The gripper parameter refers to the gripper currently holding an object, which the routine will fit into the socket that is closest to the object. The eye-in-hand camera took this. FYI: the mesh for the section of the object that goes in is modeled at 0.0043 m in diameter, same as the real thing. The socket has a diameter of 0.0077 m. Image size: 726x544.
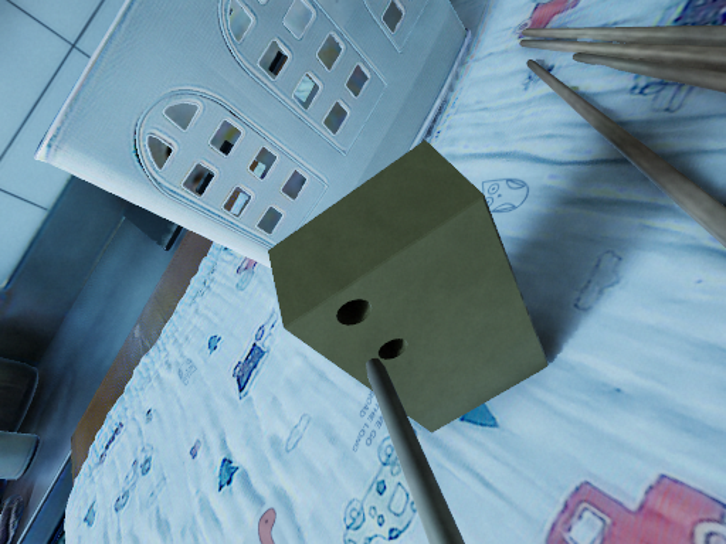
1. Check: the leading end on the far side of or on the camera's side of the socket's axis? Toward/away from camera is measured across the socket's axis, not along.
far side
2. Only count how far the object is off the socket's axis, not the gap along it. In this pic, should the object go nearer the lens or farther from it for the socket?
Nearer
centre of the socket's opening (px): [354, 312]
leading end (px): [372, 362]
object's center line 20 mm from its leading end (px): [417, 471]
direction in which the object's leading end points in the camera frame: [-0.32, -0.68, 0.66]
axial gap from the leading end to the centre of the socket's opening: 12.2 mm
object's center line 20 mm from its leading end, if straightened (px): [415, 469]
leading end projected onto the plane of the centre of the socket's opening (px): [354, 315]
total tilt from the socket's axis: 4°
